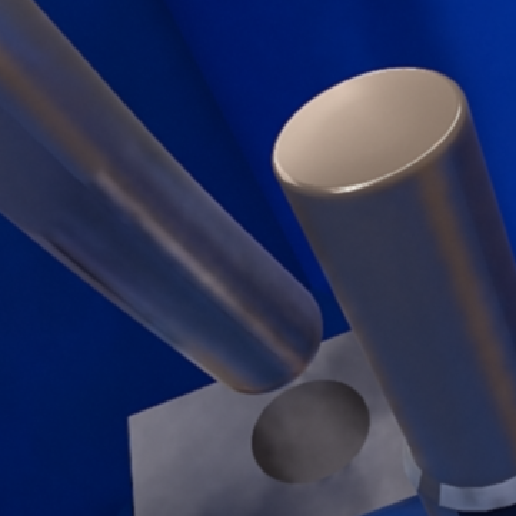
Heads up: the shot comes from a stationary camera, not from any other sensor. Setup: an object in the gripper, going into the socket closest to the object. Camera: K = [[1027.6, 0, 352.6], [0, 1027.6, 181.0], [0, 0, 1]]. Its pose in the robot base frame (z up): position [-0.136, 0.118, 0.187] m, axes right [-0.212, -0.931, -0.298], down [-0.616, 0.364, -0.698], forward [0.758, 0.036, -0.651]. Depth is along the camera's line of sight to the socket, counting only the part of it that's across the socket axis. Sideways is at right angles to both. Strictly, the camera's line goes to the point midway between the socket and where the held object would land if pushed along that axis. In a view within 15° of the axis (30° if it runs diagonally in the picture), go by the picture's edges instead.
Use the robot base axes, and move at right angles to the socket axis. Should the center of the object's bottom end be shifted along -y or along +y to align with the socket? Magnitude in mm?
+y, 2.0 mm
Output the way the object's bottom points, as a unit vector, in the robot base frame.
[0.11, -0.16, -0.98]
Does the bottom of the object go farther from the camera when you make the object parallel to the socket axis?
No
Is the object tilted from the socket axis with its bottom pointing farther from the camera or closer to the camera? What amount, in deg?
Farther, 4°
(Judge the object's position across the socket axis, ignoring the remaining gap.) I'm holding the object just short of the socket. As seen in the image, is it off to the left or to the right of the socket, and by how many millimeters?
To the right, 1.7 mm
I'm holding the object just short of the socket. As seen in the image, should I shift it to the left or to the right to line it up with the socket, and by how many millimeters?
To the left, 1.7 mm
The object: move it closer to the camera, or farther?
Farther
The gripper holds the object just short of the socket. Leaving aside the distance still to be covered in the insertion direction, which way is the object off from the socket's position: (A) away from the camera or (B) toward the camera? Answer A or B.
B
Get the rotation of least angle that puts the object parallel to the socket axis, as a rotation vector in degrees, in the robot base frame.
[9, 6, 0]
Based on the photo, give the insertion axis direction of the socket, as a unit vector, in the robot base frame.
[0.00, 0.00, -1.00]
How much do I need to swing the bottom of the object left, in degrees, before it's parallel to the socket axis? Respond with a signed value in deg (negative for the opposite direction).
11
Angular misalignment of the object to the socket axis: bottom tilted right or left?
Right
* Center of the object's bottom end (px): x=271, y=343
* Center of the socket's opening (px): x=310, y=429
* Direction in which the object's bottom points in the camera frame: [0.42, 0.56, 0.72]
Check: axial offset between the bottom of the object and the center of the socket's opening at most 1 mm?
No
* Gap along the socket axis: 24.0 mm
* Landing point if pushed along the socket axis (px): x=323, y=431
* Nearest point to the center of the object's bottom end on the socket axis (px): x=257, y=341
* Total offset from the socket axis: 2.4 mm
